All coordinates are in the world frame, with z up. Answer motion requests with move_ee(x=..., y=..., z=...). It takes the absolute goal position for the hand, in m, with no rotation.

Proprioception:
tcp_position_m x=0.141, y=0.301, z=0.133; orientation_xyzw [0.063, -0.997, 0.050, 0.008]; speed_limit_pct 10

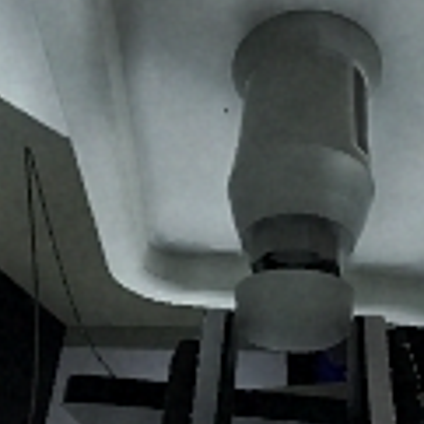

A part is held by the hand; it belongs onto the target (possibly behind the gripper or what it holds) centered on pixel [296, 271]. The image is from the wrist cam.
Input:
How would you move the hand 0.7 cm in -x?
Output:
move_ee(x=0.134, y=0.301, z=0.133)
